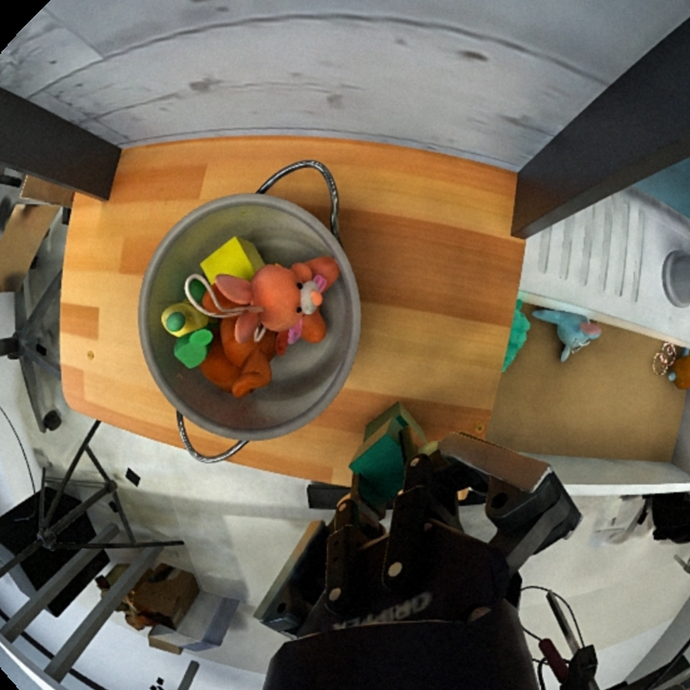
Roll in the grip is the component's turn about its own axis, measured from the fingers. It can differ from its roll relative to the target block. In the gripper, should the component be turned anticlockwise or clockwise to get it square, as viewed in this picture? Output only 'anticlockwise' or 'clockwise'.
clockwise

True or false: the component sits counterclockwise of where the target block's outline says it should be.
True.

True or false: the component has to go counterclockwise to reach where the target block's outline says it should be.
False.

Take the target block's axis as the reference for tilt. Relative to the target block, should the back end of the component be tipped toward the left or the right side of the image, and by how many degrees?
Toward the right side, 7 degrees

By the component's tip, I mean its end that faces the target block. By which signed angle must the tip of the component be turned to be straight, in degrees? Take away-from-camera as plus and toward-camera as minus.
-3°

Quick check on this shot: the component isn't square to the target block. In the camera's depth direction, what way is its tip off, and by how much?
Away from the camera, 3°

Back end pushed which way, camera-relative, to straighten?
Away from the camera.

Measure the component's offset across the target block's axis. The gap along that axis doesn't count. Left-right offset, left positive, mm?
2 mm

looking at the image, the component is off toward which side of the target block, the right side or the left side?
the left side
